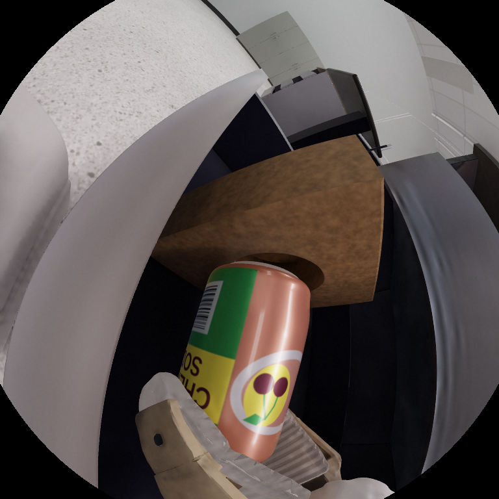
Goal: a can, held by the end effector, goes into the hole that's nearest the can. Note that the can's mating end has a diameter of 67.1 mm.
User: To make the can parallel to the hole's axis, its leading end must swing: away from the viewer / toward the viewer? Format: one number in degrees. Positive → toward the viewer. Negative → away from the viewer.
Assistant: -4
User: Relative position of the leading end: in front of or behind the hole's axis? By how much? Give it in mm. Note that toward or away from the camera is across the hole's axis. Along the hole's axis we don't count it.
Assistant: in front, 12.7 mm
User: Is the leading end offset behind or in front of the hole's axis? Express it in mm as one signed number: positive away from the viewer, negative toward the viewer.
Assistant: -12.7
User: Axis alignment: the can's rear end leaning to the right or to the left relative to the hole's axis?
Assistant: left
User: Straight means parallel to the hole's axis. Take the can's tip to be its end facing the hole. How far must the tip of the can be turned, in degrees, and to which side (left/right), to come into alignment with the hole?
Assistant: 6 degrees, left
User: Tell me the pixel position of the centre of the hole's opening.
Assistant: (276, 279)
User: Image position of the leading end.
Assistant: (262, 279)
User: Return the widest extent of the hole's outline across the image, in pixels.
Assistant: 96 px
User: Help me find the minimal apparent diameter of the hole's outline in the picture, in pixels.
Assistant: 43 px
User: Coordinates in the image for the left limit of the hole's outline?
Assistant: (228, 274)
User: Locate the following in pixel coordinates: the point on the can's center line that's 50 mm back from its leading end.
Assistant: (244, 355)
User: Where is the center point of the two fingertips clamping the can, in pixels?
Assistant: (213, 389)
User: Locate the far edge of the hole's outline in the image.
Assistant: (273, 295)
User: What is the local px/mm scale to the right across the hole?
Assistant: 1.4
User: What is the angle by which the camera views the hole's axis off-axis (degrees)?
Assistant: 65 deg
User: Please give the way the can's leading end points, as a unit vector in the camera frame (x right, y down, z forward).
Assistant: [0.23, -0.85, 0.47]
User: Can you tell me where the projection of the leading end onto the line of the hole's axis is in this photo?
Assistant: (275, 288)
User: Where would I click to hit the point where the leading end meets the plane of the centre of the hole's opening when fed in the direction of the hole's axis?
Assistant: (263, 269)
